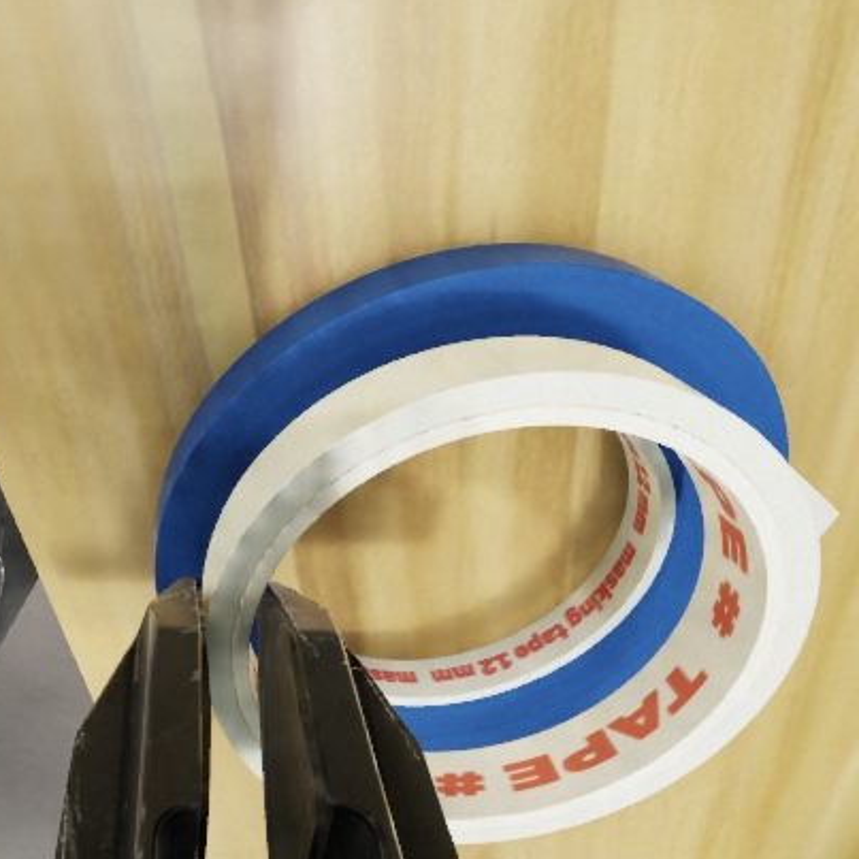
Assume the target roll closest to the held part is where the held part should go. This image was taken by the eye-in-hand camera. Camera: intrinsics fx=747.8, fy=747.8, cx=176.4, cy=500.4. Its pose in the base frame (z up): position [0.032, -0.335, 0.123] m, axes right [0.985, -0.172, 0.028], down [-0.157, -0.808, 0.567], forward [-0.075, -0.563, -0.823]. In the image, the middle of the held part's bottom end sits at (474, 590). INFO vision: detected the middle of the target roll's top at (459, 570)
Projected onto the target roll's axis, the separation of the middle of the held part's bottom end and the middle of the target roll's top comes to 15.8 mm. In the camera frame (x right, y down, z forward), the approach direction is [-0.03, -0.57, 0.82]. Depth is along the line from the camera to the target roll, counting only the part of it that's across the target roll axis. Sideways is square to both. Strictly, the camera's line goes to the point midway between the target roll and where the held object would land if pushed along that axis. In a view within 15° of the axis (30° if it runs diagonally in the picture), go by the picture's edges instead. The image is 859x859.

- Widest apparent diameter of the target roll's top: 660 px
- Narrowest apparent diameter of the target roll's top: 467 px
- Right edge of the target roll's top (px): (790, 423)
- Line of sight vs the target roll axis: 45°
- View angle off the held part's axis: 41°
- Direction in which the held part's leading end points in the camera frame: [0.02, -0.49, 0.87]
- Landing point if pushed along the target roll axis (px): (444, 533)
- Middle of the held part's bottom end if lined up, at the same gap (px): (490, 627)
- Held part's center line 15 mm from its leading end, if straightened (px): (509, 655)
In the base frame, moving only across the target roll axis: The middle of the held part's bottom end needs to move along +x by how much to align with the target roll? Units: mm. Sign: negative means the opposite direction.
3.2
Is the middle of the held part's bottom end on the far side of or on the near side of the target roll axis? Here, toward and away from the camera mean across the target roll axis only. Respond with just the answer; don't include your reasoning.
Near side
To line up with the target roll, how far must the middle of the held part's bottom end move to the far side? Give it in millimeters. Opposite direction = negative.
10.1
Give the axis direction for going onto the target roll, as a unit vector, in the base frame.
[0.00, 0.00, -1.00]
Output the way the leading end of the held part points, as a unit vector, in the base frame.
[0.03, -0.10, -0.99]
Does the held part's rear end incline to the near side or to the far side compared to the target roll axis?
Near side
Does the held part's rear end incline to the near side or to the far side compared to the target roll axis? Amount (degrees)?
Near side, 6°
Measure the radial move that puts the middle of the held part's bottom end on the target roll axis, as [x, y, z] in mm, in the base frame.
[3.2, -9.6, 0.0]
